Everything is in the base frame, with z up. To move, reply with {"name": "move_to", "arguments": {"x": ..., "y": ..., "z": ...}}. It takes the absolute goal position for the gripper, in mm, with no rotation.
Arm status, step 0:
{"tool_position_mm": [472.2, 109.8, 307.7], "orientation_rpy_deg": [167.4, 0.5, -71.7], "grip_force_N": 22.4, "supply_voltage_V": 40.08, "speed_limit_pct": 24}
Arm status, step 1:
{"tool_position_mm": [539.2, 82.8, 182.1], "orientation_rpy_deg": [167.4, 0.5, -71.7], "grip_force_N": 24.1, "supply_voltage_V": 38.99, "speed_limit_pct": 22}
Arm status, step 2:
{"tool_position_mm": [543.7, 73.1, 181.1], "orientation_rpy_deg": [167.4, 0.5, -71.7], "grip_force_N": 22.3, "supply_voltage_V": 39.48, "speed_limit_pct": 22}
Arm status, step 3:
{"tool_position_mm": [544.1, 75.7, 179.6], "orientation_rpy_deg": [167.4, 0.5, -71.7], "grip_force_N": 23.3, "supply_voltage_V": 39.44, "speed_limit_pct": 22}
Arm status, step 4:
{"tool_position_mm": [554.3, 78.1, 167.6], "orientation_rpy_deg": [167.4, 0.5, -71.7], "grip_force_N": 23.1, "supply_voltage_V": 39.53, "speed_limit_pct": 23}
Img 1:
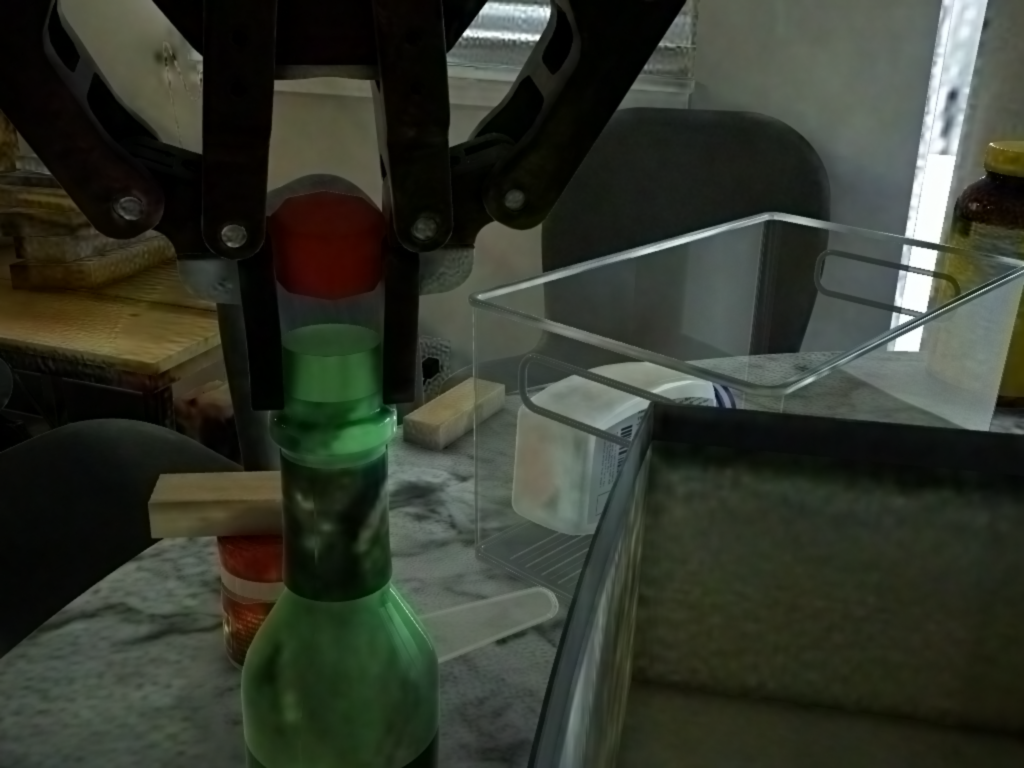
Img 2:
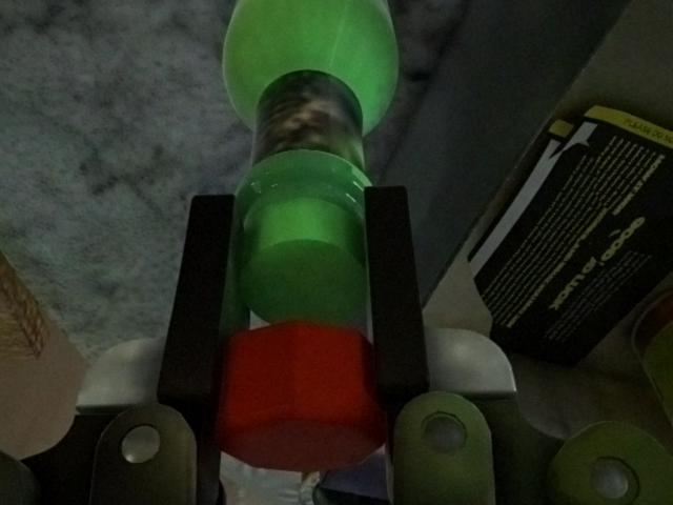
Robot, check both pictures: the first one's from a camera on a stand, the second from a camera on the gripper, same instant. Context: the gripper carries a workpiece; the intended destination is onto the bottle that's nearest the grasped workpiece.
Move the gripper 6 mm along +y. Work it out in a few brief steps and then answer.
Now at [554.3, 78.1, 167.6]
Move by [0.0, 6.0, 0.0]
x: 554.3 + 0.0 = 554.3
y: 78.1 + 6.0 = 84.1
z: 167.6 + 0.0 = 167.6
Final answer: {"name": "move_to", "arguments": {"x": 554.3, "y": 84.1, "z": 167.6}}

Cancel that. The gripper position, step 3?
[544.1, 75.7, 179.6]
